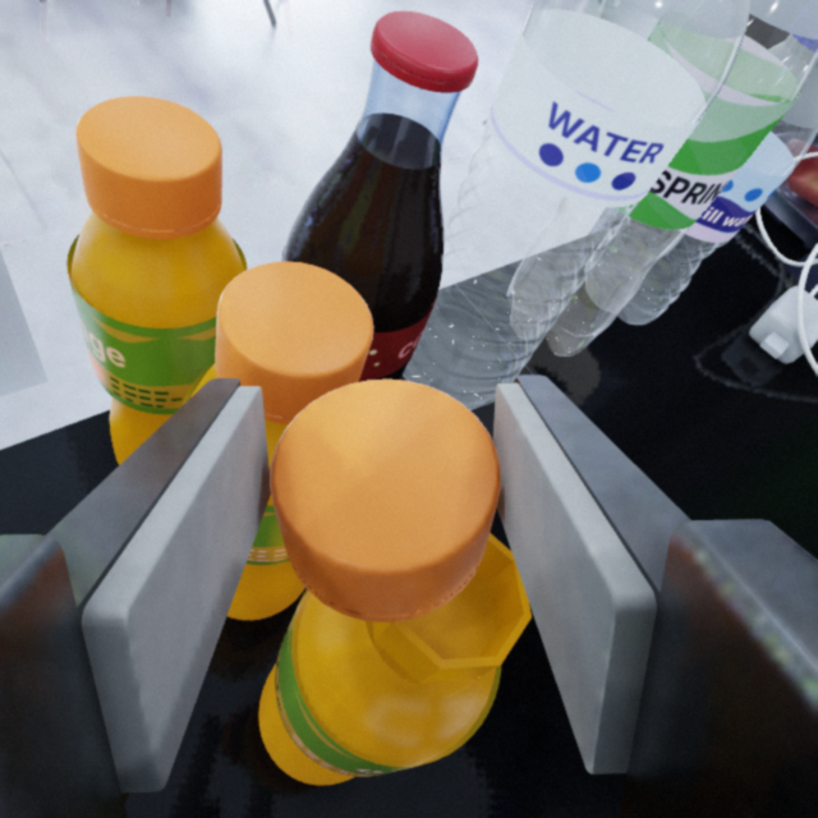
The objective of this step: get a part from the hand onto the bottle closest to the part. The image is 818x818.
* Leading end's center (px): (386, 521)
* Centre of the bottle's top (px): (459, 589)
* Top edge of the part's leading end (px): (388, 438)
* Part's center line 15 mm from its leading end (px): (386, 472)
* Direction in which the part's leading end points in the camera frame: [-0.03, 0.61, 0.79]
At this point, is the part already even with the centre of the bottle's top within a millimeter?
No
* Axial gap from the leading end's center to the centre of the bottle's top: 8.7 mm
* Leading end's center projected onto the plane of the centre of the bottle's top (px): (374, 541)
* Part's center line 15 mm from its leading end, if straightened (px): (411, 480)
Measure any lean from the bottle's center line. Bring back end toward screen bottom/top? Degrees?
Toward screen bottom, 4°
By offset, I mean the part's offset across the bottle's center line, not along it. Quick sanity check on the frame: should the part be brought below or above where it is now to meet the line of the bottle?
Below
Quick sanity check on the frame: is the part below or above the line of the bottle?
Above
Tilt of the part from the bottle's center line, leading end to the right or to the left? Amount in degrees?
Right, 14 degrees
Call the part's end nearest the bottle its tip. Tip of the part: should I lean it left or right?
Left.
